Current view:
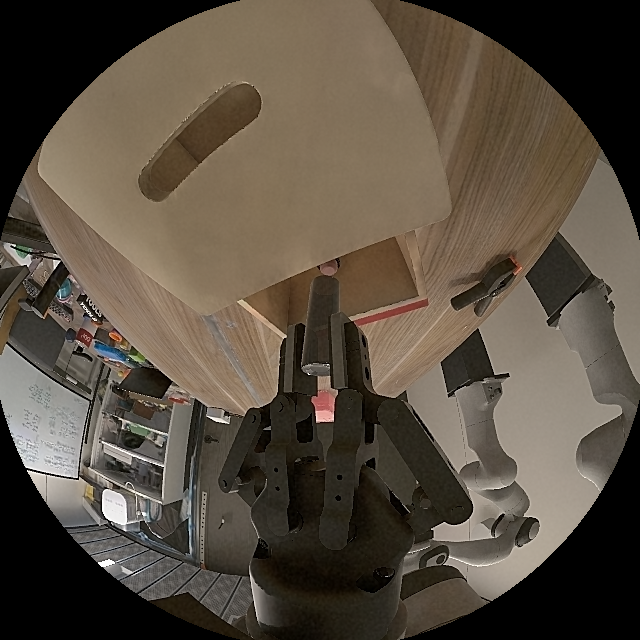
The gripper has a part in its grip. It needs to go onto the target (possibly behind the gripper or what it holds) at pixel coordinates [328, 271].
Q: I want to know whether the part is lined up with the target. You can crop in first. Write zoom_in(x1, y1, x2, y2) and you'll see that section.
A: zoom_in(280, 230, 380, 330)
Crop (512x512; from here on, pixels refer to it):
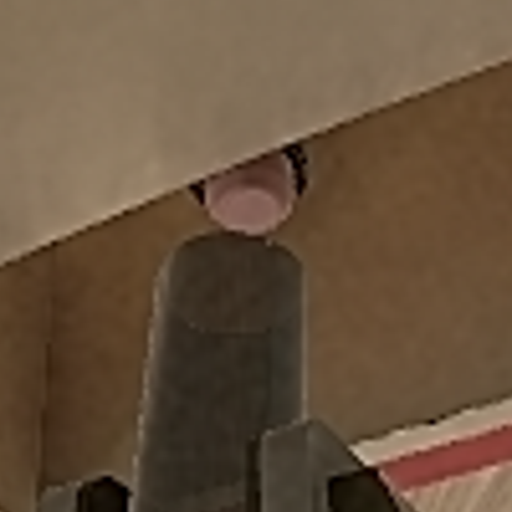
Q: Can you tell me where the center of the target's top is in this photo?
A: x=250, y=212
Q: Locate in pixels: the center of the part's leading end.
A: x=233, y=285
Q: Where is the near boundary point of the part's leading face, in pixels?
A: x=230, y=230
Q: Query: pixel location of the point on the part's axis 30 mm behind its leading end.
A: x=218, y=489
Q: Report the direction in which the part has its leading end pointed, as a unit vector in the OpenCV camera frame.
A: [0.07, -0.82, 0.57]
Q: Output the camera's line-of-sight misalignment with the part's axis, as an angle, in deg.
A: 46°
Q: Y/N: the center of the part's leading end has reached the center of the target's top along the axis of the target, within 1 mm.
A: No
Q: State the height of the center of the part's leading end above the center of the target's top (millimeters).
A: 9.8 mm
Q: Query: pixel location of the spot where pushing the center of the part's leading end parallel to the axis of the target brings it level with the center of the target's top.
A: x=231, y=230
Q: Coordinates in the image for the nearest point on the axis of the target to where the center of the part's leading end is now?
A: x=253, y=267
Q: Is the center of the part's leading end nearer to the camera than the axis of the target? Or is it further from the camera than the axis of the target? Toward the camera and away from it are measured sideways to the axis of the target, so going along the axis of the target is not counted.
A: Further
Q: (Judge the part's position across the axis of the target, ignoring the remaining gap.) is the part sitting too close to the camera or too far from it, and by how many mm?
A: too far from the camera, 3.1 mm
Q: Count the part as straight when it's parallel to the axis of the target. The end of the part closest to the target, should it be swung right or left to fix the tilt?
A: It should be swung left.
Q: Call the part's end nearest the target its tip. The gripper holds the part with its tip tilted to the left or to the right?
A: The tip is tilted to the right.
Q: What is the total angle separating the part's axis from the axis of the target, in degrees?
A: 4°
